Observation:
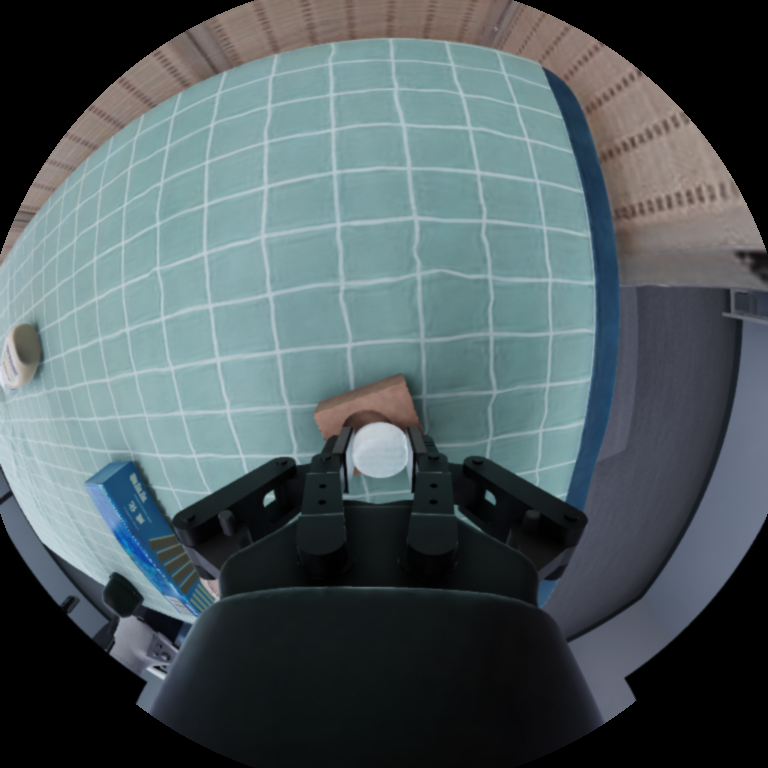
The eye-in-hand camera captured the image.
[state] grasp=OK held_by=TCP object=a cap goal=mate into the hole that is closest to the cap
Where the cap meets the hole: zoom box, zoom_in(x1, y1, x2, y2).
zoom_in(320, 370, 460, 510)
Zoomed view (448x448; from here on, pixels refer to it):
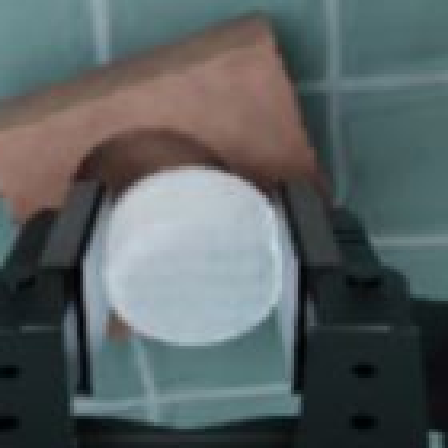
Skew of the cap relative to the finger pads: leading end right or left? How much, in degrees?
Left, 1 degree
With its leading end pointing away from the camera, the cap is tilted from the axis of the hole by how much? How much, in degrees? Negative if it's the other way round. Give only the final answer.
-13
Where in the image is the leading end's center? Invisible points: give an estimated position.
(192, 234)
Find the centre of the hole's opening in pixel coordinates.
(153, 208)
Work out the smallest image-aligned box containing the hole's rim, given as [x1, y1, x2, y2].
[67, 128, 238, 281]
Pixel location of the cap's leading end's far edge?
(192, 295)
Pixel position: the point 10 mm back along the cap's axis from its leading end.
(192, 272)
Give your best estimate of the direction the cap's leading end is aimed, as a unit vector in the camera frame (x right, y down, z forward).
[-0.02, -0.48, 0.88]
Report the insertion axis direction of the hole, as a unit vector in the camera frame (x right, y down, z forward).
[-0.04, -0.27, 0.96]
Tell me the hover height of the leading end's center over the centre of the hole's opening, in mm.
11 mm
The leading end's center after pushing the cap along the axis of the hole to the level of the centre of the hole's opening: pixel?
(190, 207)
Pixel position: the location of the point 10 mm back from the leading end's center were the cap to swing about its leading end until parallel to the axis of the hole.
(193, 262)
